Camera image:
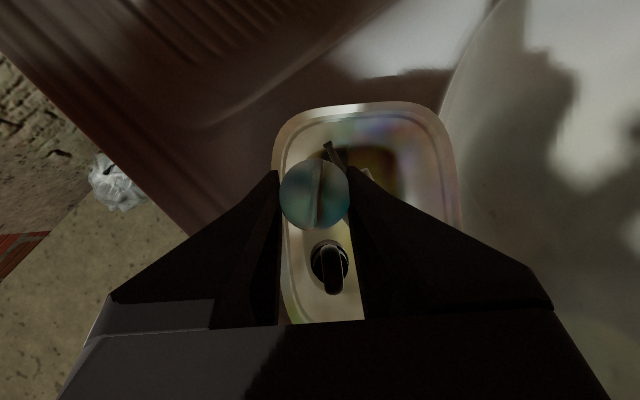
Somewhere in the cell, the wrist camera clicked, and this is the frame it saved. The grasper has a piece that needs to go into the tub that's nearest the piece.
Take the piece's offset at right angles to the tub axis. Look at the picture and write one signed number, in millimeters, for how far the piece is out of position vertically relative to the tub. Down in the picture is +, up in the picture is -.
-11 mm
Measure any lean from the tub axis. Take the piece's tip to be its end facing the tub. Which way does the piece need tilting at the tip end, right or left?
Right
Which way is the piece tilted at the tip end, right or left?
Left
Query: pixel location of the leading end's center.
[313, 197]
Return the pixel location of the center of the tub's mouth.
[369, 222]
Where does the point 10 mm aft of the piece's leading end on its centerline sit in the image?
[315, 194]
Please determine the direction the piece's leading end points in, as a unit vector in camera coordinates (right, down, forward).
[-0.10, 0.10, 0.99]
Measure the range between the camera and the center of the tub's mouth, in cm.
15.7 cm
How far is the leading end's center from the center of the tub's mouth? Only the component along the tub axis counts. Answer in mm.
Unclear when looking along the axis: roughly 18 to 35 mm. A side view would settle it.
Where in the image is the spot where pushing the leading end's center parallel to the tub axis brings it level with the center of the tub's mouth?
[313, 199]
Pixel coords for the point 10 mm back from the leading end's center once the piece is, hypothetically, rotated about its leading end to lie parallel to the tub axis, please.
[313, 196]
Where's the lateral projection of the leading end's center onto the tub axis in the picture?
[381, 225]
